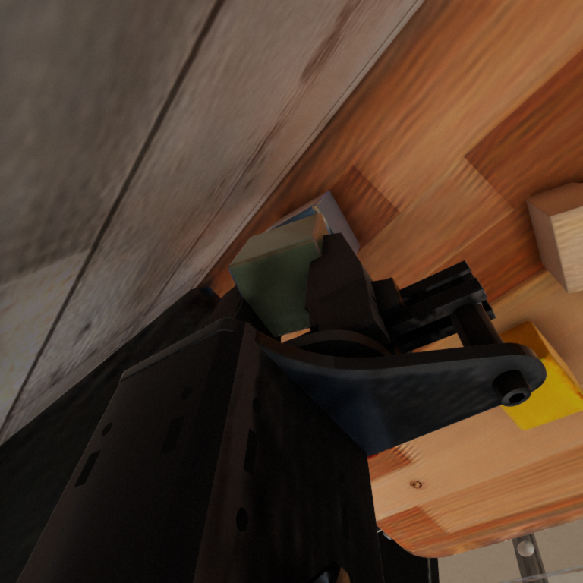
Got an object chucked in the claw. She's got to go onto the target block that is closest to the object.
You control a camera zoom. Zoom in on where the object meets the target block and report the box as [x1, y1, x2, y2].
[220, 150, 390, 320]
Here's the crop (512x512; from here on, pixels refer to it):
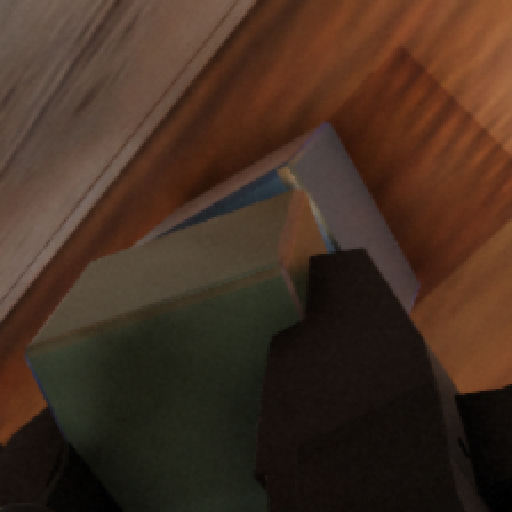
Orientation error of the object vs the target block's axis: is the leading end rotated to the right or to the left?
left
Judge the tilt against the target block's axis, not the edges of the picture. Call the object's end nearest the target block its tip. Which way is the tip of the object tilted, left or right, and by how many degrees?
Left, 8 degrees
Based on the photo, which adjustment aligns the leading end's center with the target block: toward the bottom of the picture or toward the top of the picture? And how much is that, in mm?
0.2 mm down
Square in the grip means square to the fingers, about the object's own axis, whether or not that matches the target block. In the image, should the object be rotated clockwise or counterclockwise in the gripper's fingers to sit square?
counterclockwise
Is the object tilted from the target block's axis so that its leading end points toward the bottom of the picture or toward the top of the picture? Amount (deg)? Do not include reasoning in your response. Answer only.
0°
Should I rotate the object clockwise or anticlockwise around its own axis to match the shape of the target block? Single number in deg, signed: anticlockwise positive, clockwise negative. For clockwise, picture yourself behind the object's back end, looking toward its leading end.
11
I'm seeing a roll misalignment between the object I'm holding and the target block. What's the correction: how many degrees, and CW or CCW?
11° CCW
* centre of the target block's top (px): (249, 309)
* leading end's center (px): (234, 328)
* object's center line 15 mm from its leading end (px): (219, 375)
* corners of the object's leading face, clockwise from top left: (85, 261), (304, 183), (380, 393), (173, 454)
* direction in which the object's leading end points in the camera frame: [0.13, -0.45, 0.88]
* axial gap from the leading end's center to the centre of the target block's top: 7.6 mm
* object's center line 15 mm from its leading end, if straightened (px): (201, 373)
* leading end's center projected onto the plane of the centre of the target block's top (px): (249, 308)
